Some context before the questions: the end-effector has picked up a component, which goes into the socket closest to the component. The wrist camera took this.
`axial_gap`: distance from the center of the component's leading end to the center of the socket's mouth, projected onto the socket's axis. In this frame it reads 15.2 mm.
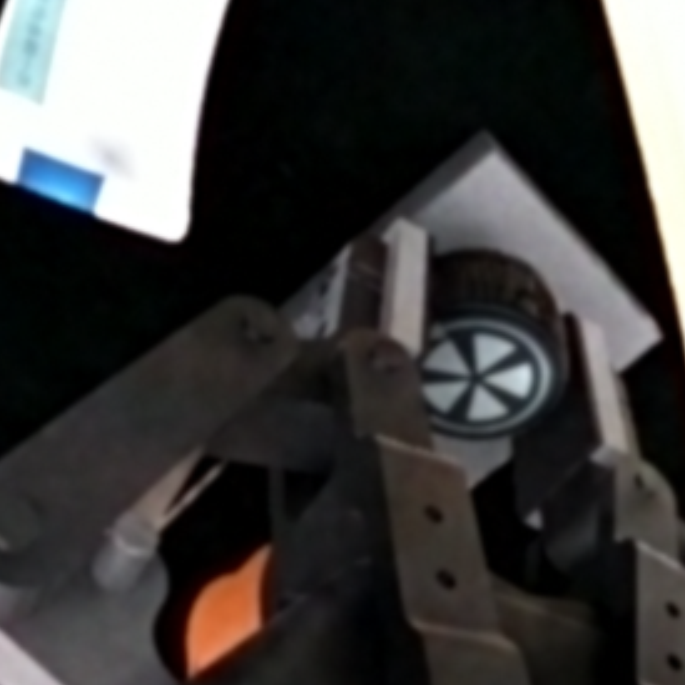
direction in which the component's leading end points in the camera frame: [-0.04, -0.57, 0.82]
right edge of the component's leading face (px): [560, 306]
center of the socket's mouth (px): [470, 331]
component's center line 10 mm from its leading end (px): [475, 356]

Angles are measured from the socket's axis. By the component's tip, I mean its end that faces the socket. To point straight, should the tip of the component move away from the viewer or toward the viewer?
away
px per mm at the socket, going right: 5.0

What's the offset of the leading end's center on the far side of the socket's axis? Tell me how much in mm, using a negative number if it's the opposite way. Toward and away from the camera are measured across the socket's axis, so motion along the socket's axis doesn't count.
-10.0

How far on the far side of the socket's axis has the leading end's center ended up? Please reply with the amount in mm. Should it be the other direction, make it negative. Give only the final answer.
-10.0

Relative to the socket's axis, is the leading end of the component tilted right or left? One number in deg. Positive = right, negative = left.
9
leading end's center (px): [475, 321]
